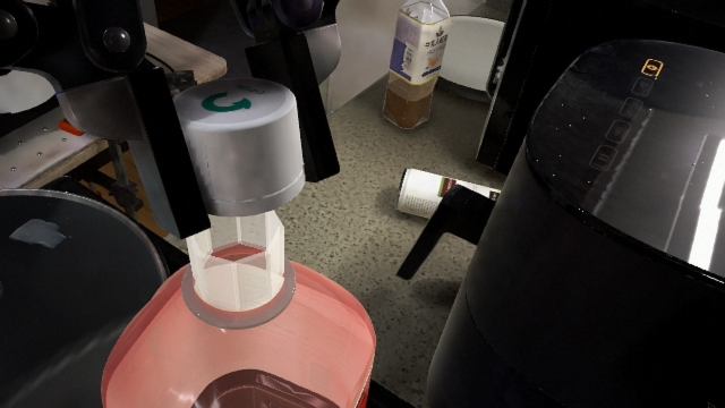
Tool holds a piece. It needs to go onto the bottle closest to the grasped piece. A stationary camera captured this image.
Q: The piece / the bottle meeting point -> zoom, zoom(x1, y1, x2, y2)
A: zoom(150, 80, 390, 320)
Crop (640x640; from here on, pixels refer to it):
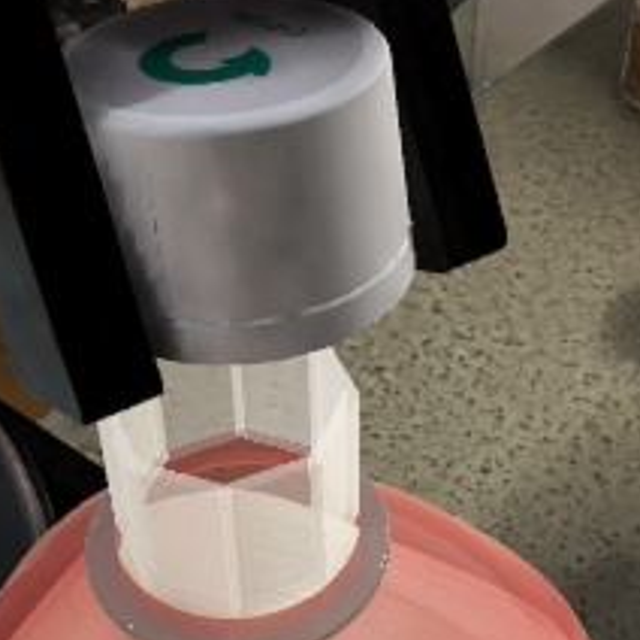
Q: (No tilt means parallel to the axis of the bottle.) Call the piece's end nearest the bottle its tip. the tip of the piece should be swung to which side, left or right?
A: left
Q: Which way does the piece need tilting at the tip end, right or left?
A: Left
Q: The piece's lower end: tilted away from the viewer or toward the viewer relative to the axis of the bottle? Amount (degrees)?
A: toward, 11°
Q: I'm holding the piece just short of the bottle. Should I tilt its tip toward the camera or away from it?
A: Away from the camera.
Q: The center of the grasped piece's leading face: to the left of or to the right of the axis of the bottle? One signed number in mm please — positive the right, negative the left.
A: 3
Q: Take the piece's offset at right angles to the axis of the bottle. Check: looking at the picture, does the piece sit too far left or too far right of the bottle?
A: Too far right
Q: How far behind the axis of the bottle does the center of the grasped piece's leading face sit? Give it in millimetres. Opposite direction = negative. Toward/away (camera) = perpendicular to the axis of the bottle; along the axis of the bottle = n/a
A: 3
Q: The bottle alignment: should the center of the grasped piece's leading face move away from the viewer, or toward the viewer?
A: toward
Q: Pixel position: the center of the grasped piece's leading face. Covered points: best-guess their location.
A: (251, 273)
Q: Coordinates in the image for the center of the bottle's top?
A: (226, 395)
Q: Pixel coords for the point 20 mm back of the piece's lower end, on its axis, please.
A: (222, 83)
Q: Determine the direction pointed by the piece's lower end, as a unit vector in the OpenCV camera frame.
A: [0.01, 0.83, 0.56]
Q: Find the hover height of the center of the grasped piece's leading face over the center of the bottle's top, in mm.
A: 14 mm
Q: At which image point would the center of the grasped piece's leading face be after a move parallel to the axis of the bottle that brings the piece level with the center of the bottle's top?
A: (256, 372)
